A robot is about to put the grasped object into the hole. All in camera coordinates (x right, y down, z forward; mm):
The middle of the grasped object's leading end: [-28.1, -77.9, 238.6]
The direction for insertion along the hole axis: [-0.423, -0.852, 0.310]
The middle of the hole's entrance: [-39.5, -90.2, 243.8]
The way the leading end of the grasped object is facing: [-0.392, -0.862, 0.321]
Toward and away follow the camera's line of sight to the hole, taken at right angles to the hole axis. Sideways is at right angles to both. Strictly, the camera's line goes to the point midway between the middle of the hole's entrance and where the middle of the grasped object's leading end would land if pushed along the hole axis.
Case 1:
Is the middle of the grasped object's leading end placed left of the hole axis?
No
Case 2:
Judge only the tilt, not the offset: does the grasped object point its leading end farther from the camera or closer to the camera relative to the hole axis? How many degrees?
Farther, 1°
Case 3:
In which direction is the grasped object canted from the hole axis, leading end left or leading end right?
Right
